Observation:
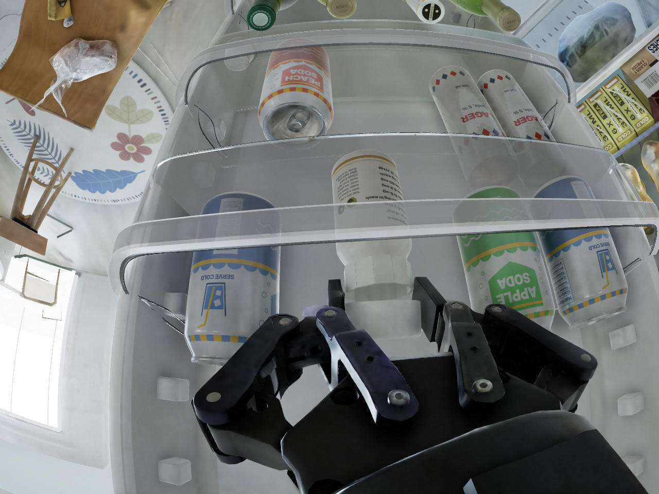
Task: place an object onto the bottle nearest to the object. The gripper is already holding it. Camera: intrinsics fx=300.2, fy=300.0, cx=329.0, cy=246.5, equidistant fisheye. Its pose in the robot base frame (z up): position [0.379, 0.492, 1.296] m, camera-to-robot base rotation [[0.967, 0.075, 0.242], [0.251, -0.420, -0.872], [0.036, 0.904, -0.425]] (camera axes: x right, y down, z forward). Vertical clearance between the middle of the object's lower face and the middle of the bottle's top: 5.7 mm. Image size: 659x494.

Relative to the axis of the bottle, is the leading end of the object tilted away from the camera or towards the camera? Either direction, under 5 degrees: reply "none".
towards
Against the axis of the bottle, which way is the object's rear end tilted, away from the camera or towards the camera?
away
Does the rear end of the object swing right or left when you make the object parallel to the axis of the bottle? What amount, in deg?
right, 3 degrees
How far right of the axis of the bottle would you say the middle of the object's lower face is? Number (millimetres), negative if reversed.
-0.4
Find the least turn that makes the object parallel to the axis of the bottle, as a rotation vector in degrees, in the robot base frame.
[-10, -1, 0]
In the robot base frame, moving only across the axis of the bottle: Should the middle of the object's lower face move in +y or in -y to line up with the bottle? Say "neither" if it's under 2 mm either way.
neither
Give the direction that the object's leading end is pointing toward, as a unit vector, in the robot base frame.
[-0.02, 0.17, -0.99]
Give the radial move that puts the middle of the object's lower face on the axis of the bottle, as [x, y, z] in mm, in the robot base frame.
[0.6, -0.4, 0.0]
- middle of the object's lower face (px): (379, 303)
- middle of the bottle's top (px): (379, 294)
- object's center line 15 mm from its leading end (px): (380, 331)
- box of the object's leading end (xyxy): [339, 299, 420, 307]
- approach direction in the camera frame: [-0.04, -0.90, 0.42]
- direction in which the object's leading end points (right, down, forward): [-0.01, -0.96, 0.27]
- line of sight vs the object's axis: 86 degrees
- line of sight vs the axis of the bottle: 74 degrees
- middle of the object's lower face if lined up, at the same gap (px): (380, 304)
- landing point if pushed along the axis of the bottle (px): (378, 293)
